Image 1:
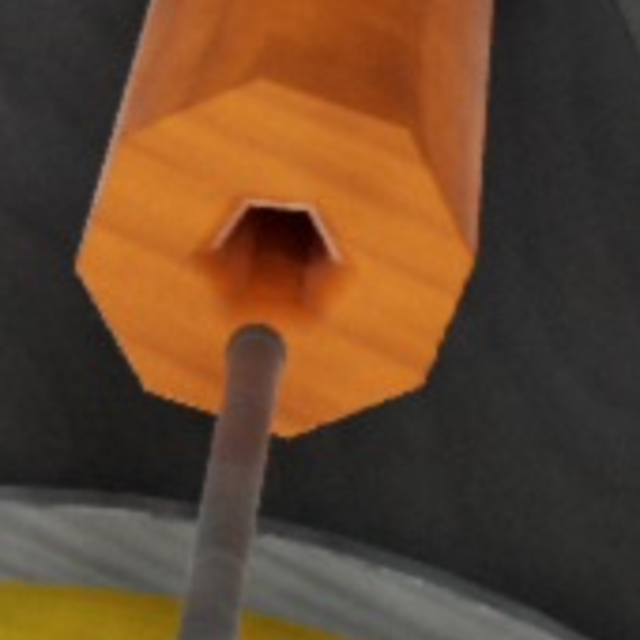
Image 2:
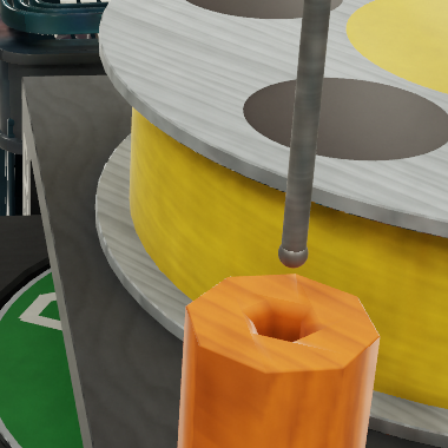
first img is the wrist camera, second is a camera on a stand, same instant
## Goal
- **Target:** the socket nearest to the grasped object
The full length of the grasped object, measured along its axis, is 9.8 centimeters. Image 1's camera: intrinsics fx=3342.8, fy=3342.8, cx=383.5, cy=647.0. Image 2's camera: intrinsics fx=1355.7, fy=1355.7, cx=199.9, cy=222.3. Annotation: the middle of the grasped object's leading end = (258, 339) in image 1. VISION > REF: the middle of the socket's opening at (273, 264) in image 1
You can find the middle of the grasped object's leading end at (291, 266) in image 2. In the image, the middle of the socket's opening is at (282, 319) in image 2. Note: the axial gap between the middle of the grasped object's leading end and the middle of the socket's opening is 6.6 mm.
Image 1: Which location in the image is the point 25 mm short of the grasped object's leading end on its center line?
(218, 569)
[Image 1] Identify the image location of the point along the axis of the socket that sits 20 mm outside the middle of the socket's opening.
(243, 431)
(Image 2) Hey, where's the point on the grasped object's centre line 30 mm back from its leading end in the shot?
(315, 26)
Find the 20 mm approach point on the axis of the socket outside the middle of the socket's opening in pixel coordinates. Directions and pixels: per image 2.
(296, 169)
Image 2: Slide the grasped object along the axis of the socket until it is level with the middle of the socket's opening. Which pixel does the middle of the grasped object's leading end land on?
(287, 313)
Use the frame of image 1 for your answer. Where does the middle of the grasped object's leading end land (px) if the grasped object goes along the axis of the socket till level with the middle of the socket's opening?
(268, 286)
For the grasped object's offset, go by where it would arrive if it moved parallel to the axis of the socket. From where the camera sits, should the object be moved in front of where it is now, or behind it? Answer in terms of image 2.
in front
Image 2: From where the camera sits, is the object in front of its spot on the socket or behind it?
behind
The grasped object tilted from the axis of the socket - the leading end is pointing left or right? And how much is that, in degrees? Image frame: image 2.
0 degrees
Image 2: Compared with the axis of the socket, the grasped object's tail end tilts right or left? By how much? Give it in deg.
0 degrees
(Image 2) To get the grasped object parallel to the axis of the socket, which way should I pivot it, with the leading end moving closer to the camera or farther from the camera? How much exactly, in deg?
0 degrees
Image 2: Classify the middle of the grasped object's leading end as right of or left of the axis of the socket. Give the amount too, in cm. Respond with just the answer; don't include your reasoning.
Right, 0.06 cm
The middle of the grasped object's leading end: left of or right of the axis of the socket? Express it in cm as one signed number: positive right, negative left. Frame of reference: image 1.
-0.01
